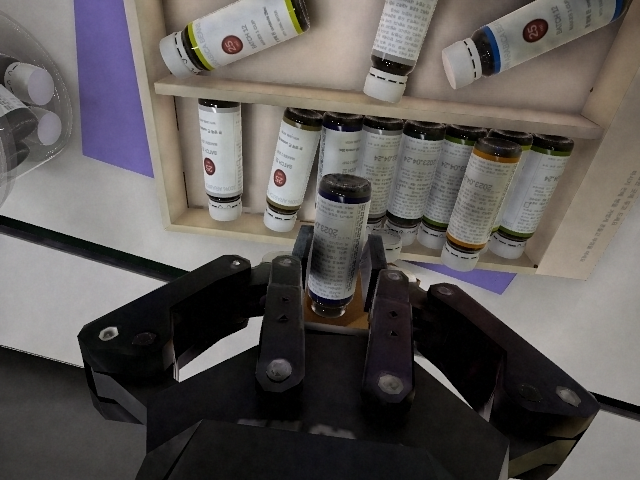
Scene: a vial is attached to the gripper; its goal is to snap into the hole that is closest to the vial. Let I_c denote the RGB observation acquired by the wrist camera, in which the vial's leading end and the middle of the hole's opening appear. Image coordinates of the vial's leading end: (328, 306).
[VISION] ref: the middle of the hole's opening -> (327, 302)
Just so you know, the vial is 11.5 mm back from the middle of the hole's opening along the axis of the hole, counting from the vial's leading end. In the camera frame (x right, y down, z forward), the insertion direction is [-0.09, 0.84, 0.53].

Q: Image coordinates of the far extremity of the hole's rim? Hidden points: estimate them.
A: (329, 289)
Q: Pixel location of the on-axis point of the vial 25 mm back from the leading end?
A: (334, 266)
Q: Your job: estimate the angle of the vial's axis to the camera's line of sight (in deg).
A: 53
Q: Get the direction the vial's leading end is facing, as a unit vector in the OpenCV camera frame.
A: [-0.10, 0.89, 0.45]
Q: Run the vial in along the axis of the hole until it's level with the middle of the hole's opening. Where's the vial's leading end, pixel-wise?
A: (326, 322)
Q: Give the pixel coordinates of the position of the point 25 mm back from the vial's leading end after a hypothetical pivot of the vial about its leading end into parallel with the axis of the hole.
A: (334, 269)
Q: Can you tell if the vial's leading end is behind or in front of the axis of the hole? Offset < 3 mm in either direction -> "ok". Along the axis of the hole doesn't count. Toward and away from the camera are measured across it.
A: in front
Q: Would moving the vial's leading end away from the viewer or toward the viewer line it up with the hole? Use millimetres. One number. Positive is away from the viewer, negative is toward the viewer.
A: 15.8
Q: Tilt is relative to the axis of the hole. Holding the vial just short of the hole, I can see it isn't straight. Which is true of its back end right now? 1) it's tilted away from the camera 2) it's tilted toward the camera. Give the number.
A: 1
